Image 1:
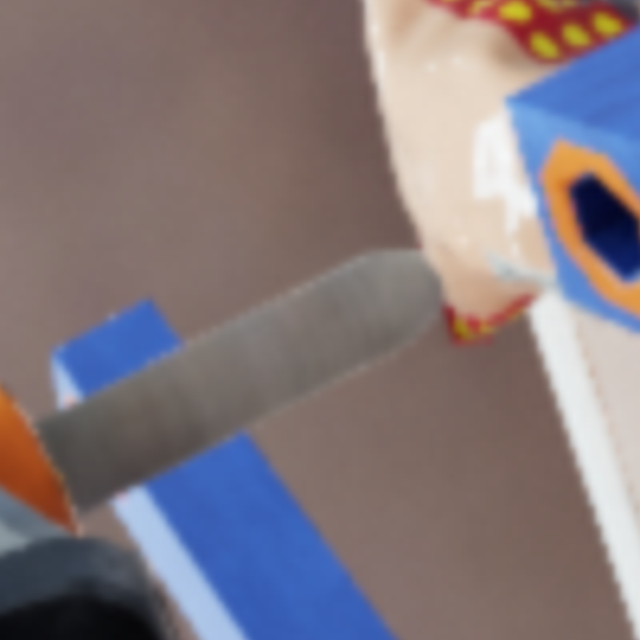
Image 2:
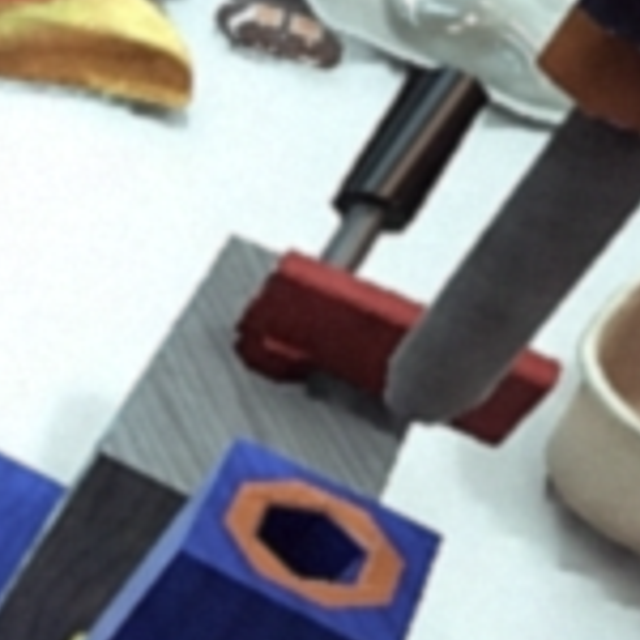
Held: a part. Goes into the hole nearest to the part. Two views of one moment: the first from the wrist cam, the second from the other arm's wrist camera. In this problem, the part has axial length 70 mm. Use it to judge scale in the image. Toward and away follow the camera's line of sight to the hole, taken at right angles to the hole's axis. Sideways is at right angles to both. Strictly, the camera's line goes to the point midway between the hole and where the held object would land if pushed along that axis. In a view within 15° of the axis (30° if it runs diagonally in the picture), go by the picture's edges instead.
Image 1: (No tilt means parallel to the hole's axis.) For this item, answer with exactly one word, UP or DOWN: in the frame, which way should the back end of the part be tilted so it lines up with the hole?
DOWN
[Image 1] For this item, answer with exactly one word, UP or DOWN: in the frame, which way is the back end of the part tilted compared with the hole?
UP
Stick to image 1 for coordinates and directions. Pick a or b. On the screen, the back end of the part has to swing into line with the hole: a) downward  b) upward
a
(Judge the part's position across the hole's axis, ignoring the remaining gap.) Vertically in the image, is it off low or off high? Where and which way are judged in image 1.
High
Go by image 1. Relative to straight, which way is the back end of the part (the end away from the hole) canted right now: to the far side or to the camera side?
Far side
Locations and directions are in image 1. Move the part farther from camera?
Yes
